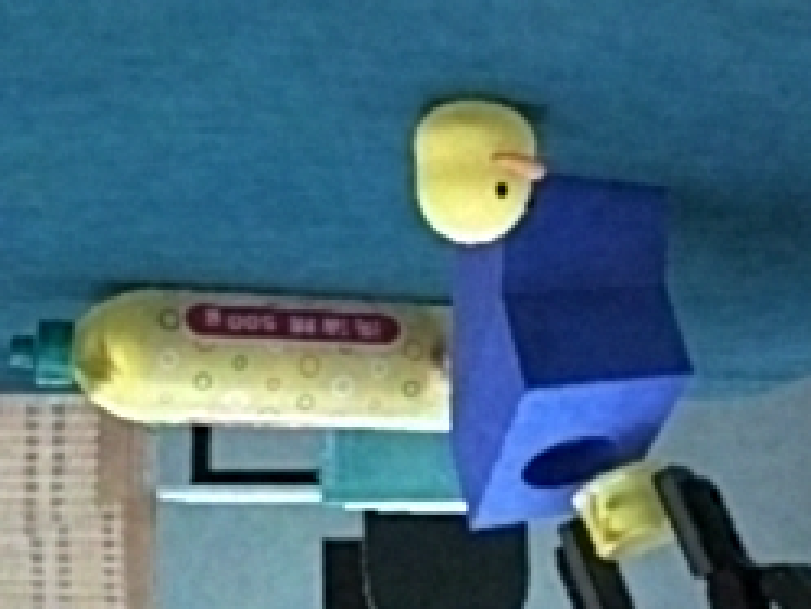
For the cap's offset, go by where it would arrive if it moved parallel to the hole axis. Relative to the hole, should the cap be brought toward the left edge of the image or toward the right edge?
It should be brought toward the left edge.
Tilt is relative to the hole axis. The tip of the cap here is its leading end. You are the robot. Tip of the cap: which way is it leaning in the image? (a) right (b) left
b
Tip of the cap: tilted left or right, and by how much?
Left by 4°
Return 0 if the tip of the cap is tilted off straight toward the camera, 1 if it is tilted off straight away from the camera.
0
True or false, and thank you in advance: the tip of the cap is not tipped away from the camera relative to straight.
True
